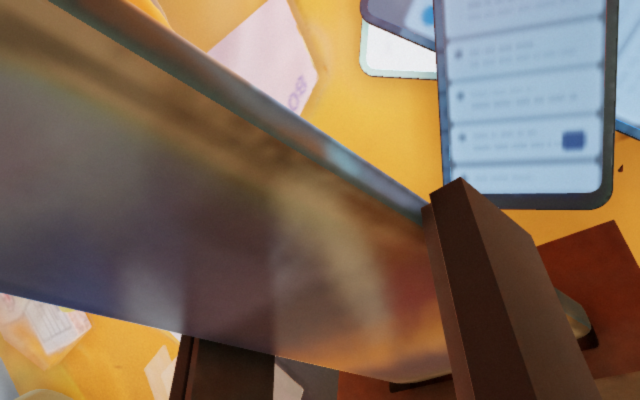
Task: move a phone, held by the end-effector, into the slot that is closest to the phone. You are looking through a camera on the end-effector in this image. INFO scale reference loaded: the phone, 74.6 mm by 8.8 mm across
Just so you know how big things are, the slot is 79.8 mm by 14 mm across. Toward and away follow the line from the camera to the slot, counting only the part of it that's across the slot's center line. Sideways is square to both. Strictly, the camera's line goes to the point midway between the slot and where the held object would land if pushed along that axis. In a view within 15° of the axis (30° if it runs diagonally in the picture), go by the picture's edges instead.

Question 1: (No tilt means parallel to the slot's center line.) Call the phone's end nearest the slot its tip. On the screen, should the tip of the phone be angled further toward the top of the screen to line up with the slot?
No
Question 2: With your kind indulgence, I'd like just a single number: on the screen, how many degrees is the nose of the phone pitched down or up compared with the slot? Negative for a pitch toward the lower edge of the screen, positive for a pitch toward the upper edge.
+12.7°
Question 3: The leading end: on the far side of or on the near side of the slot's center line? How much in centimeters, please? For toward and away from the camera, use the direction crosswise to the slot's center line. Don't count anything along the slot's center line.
near side, 0.49 cm
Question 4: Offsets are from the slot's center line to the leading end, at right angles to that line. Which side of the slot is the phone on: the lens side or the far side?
the lens side
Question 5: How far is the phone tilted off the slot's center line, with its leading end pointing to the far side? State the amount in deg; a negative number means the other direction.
8.6
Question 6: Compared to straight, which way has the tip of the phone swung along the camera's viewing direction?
Away from the camera
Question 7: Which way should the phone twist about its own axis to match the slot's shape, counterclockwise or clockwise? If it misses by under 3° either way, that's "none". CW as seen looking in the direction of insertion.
none
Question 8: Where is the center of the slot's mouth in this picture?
(479, 355)
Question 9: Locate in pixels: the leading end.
(487, 351)
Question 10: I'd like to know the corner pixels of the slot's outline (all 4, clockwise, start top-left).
(389, 361), (586, 309), (600, 346), (389, 393)
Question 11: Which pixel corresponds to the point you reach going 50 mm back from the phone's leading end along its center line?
(405, 320)
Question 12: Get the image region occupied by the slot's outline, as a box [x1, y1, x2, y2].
[389, 309, 600, 393]
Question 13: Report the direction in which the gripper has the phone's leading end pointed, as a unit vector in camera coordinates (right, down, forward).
[0.71, 0.38, 0.59]
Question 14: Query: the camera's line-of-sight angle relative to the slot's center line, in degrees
34.5°
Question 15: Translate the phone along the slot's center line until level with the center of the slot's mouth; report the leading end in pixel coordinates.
(494, 357)
